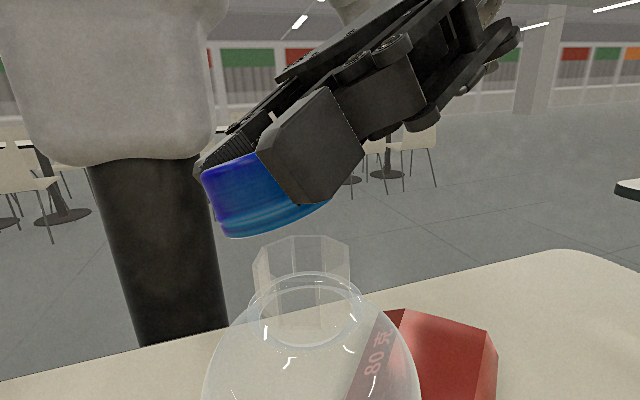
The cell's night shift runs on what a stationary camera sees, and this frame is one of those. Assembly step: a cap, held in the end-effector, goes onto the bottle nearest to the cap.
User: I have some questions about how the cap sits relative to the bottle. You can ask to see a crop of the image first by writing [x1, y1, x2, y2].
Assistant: [150, 110, 380, 340]
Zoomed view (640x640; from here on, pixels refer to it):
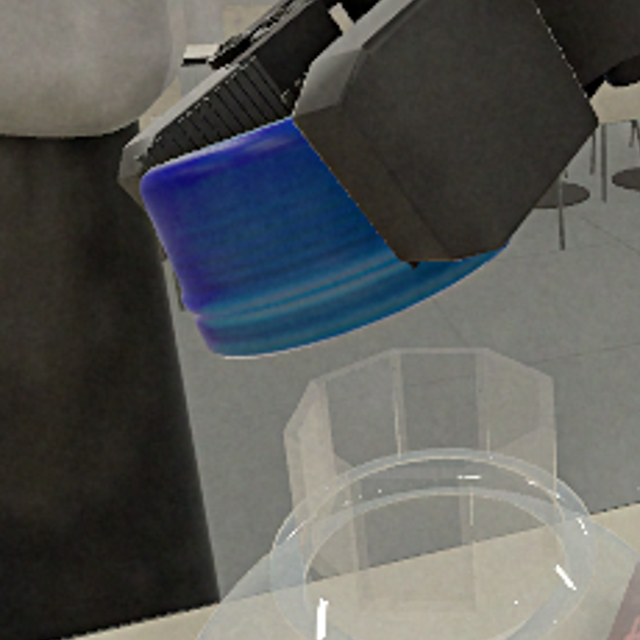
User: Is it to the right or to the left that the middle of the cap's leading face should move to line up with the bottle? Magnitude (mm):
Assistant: 5 mm right
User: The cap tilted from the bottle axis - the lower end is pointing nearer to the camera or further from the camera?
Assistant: Nearer
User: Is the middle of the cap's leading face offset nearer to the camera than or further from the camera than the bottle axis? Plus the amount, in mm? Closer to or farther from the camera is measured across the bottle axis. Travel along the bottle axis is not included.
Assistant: 6 mm further
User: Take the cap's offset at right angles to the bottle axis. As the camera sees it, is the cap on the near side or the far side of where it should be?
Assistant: the far side
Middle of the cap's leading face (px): (363, 282)
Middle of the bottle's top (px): (424, 403)
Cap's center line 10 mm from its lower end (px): (325, 186)
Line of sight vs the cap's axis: 77°
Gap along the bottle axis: 10 mm
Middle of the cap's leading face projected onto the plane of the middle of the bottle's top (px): (372, 377)
